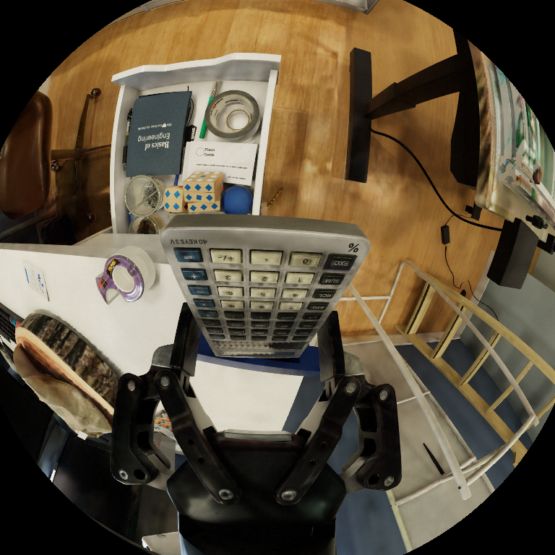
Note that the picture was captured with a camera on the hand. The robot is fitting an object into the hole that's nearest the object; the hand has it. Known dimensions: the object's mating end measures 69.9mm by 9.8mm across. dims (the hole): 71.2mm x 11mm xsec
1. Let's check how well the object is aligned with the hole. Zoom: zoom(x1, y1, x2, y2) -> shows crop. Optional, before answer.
zoom(100, 150, 390, 440)
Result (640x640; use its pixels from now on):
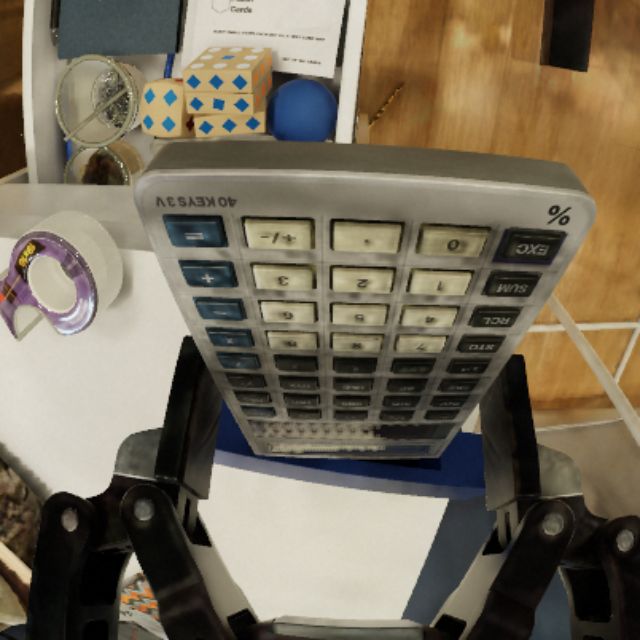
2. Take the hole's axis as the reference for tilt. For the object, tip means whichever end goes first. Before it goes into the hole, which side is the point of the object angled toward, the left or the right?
It's angled toward the right.
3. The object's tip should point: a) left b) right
a
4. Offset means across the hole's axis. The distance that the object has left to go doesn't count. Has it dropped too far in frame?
Yes
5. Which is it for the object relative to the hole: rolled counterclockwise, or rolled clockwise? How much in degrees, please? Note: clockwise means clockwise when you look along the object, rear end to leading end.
Counterclockwise, 6°
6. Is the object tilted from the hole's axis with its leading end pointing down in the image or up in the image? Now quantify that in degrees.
Down, 3°
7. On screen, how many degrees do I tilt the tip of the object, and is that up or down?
3°, up
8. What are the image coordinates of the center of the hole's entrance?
(356, 446)
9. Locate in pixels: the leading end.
(347, 447)
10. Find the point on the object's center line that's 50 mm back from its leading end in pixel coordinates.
(351, 398)
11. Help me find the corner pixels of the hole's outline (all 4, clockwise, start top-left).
(269, 417), (441, 445), (440, 470), (264, 444)
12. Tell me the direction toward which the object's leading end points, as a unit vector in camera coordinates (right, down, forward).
[-0.11, 0.60, 0.80]
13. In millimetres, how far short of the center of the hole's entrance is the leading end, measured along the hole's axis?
5.5 mm
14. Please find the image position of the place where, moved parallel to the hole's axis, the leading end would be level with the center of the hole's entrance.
(344, 450)
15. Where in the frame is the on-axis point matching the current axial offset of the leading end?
(359, 443)
